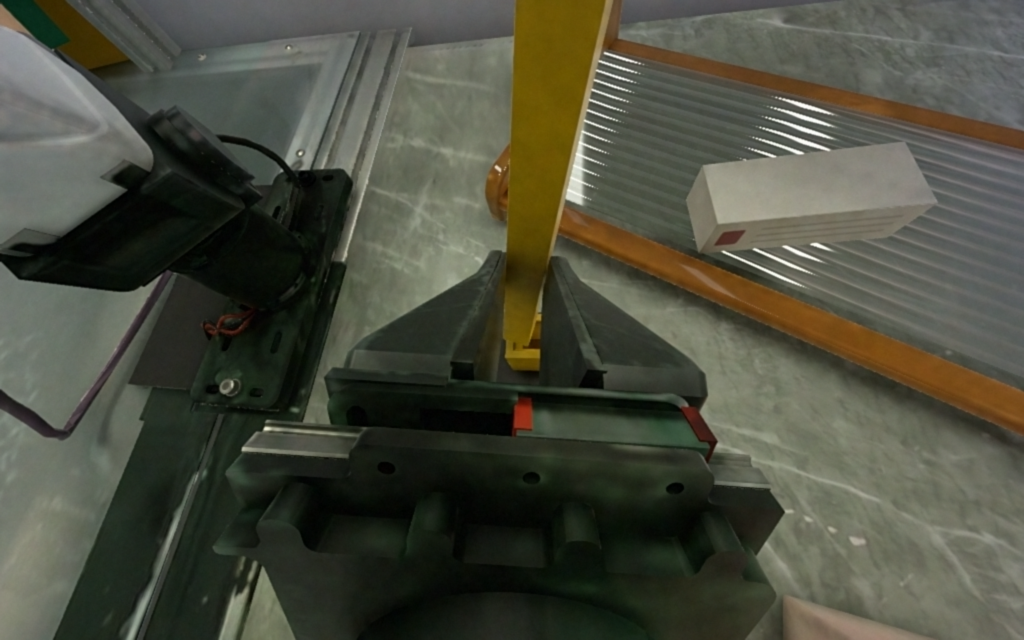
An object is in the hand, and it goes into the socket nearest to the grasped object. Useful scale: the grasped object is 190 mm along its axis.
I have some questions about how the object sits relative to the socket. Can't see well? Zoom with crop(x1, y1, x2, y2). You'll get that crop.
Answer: crop(470, 280, 570, 380)
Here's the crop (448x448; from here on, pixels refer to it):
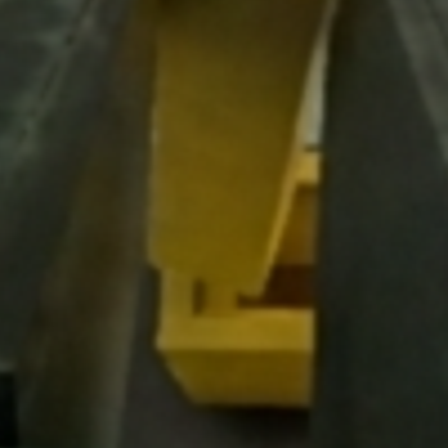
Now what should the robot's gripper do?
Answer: Swing the object's upper end 11° left, pivoting on its bottom. Twist it 15° counterclockwise, as seen from its upper end. Shift the object 5.0 mm right and 2.1 mm towards the camera. Then guide it straight in.
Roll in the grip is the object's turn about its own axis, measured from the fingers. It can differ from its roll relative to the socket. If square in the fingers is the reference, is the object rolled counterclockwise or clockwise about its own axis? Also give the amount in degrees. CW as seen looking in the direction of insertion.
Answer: 14° clockwise
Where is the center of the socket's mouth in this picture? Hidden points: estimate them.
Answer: (267,248)
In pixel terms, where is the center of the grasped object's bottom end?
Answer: (220,238)
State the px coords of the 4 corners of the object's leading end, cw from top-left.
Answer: (186,176), (285,207), (255,301), (152,269)
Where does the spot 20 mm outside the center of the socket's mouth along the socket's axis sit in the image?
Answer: (249,193)
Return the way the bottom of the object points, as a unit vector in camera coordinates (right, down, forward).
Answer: [-0.04, 0.41, 0.91]
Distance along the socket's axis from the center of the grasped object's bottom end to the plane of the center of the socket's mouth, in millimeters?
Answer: 3.7 mm
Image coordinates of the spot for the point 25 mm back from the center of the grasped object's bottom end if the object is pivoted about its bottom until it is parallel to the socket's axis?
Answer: (190,164)
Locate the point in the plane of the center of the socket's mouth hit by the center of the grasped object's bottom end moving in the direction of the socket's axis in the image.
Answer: (223,247)
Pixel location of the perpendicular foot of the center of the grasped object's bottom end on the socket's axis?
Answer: (264,239)
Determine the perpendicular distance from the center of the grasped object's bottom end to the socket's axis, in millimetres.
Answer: 5.5
